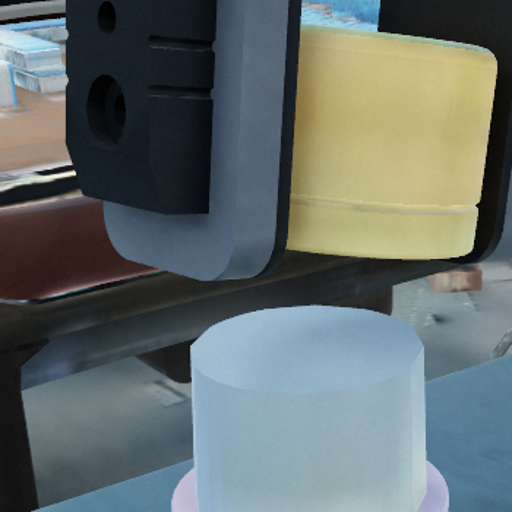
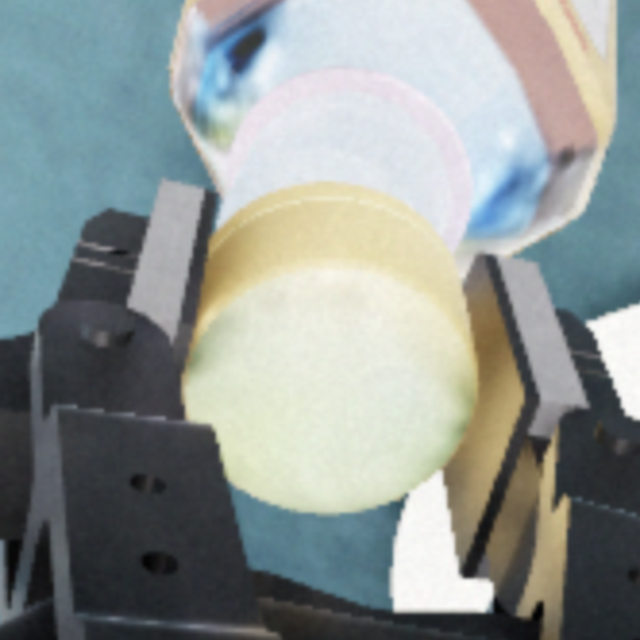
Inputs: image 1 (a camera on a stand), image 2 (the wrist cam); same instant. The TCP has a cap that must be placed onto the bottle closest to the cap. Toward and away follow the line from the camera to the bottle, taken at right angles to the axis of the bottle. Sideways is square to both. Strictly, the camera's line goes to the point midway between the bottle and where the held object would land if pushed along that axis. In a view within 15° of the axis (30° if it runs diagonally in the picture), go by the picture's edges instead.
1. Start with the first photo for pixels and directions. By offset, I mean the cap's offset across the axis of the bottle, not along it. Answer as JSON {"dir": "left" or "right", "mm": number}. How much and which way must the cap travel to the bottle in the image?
{"dir": "left", "mm": 3.1}
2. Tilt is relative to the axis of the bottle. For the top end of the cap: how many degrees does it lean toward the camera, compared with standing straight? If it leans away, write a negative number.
-10°
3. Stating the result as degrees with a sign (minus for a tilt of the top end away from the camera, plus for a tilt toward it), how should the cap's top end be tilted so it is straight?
+10°
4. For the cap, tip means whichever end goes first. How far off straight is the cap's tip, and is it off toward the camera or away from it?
10°, toward the camera
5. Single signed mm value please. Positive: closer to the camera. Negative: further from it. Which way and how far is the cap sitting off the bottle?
-1.7
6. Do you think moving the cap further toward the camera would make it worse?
No
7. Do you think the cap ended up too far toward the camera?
No
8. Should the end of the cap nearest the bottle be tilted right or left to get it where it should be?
right
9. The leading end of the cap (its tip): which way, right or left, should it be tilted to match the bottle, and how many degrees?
Right, 8°
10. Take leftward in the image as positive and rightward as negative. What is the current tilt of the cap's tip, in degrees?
8°
